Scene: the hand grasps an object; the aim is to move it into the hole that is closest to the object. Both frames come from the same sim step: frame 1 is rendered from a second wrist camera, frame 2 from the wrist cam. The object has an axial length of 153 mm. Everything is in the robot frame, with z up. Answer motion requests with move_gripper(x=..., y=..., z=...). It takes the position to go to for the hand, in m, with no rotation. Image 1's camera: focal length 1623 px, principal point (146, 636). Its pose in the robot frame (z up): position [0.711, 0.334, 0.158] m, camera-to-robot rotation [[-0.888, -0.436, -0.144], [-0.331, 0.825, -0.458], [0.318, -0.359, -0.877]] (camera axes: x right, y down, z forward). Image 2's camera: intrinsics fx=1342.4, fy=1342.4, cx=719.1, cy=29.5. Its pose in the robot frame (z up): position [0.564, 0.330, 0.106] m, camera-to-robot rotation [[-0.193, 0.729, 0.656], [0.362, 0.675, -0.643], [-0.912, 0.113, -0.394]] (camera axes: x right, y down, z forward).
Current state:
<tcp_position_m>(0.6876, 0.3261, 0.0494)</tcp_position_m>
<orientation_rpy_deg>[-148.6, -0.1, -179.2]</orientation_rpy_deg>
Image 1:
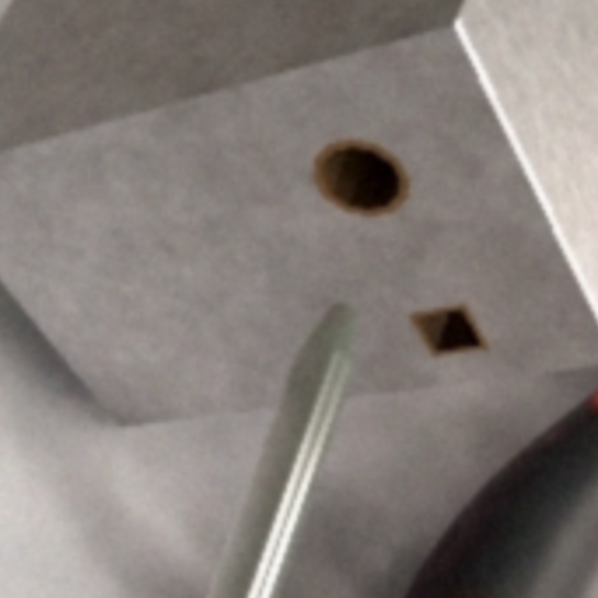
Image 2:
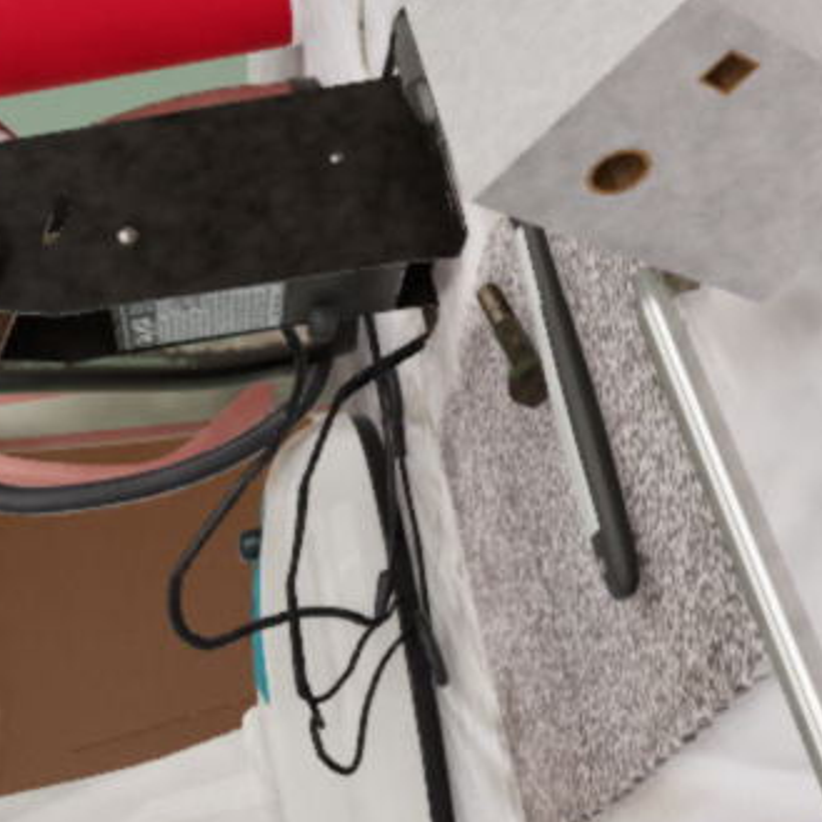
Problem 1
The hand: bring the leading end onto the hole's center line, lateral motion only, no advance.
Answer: move_gripper(x=0.6896, y=0.3261, z=0.0461)
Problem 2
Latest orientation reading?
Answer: [-148.6, -0.1, -179.2]
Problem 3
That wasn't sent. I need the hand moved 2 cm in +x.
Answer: move_gripper(x=0.7076, y=0.3261, z=0.0494)
